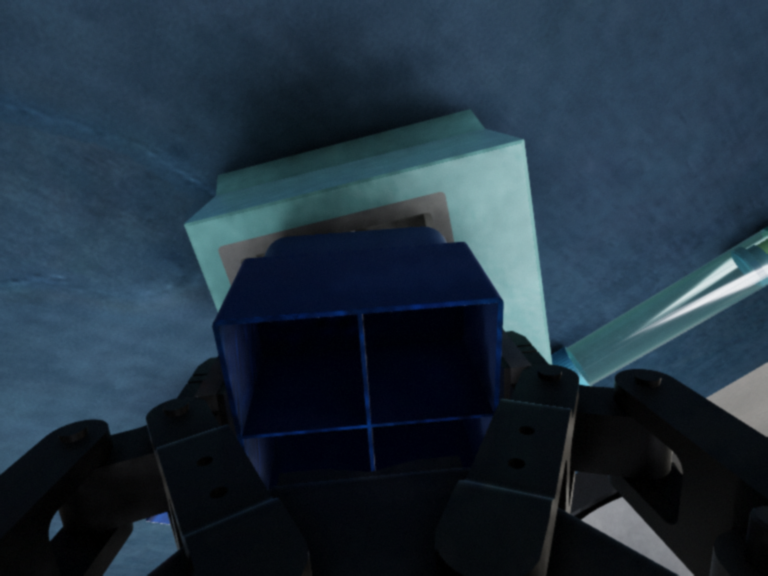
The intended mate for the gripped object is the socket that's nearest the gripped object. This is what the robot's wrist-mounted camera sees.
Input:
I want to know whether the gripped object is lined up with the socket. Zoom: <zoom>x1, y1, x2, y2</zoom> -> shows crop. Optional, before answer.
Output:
<zoom>180, 40, 580, 440</zoom>
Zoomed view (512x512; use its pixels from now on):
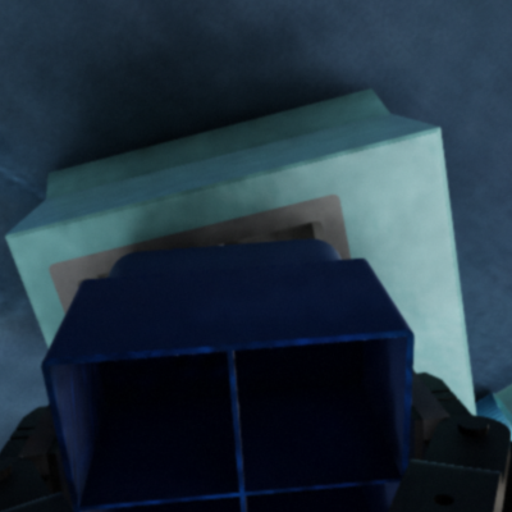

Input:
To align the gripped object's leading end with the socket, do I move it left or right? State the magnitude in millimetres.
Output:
left, 1.2 mm

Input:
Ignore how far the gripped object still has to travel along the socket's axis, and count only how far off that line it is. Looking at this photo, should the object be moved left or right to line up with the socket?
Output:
It should be moved left.

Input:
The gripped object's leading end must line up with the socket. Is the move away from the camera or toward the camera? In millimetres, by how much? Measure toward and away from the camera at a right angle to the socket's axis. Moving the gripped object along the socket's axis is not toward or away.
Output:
away, 5.0 mm

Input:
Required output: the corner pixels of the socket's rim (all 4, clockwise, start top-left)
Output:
(76, 280), (321, 219), (363, 431), (148, 484)

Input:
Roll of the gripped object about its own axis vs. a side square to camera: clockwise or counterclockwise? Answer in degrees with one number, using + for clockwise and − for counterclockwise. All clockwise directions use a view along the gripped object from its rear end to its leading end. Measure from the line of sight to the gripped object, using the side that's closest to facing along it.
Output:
-1

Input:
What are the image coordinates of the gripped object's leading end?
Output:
(232, 350)

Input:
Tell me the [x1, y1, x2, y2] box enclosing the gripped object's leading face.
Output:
[103, 235, 343, 451]

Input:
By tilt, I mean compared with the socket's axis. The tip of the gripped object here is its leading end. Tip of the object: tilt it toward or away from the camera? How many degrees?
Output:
Away, 3°

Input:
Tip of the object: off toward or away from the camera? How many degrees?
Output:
Toward, 3°

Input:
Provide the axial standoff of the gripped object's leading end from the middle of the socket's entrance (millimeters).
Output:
4.3 mm

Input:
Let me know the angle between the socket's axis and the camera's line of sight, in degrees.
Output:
25 degrees

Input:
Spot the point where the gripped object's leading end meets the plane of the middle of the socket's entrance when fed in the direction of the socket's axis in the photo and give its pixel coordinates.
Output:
(231, 344)

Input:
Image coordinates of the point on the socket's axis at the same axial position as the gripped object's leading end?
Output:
(229, 367)

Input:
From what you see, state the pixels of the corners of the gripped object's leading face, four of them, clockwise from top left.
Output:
(103, 253), (342, 235), (343, 433), (136, 451)

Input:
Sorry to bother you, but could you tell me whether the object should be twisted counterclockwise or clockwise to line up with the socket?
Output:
Counterclockwise

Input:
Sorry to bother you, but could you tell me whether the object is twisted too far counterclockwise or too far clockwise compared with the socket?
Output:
Clockwise

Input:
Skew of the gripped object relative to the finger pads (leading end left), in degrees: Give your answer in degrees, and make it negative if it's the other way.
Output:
0

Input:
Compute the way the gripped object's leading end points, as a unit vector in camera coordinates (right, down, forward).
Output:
[-0.07, -0.41, 0.91]

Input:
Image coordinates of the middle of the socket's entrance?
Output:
(229, 361)
